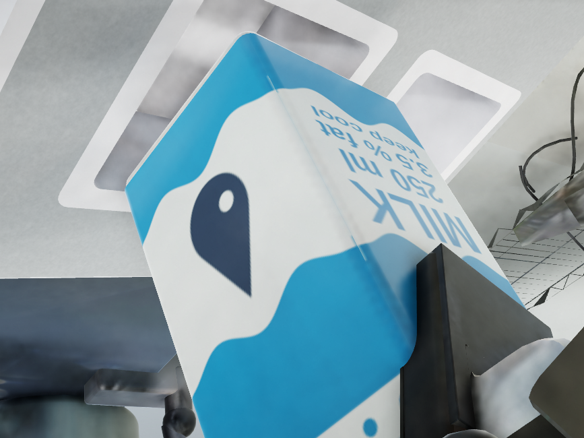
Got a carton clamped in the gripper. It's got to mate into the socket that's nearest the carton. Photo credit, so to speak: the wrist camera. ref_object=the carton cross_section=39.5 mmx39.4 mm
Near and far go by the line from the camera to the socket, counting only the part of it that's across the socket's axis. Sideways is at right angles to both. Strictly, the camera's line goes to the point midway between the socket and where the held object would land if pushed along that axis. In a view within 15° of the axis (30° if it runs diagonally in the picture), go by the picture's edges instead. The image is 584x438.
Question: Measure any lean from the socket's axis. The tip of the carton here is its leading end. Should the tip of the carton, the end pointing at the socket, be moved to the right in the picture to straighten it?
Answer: No
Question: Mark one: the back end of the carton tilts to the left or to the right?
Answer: left
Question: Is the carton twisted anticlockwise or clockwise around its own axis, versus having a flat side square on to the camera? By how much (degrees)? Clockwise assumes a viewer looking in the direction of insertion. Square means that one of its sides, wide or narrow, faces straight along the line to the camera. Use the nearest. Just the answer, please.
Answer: 34° anticlockwise
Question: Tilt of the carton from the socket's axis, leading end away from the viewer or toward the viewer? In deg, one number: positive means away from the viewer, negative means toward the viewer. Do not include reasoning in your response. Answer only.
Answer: 7
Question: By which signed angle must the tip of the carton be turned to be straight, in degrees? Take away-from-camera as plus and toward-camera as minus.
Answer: -7°
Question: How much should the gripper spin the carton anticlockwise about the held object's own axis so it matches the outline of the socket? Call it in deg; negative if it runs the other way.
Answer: 0
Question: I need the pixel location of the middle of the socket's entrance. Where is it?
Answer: (238, 113)
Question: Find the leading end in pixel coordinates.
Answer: (258, 138)
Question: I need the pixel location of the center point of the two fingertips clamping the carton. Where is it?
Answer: (375, 373)
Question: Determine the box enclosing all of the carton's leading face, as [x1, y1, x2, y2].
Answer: [119, 20, 389, 223]
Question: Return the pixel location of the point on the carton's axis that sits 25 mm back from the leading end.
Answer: (305, 238)
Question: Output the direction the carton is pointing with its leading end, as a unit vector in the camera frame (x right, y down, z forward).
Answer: [-0.36, -0.77, 0.53]
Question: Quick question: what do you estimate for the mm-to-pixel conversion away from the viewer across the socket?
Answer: 3.2
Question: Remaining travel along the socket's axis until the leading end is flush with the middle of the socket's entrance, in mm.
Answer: 7 mm
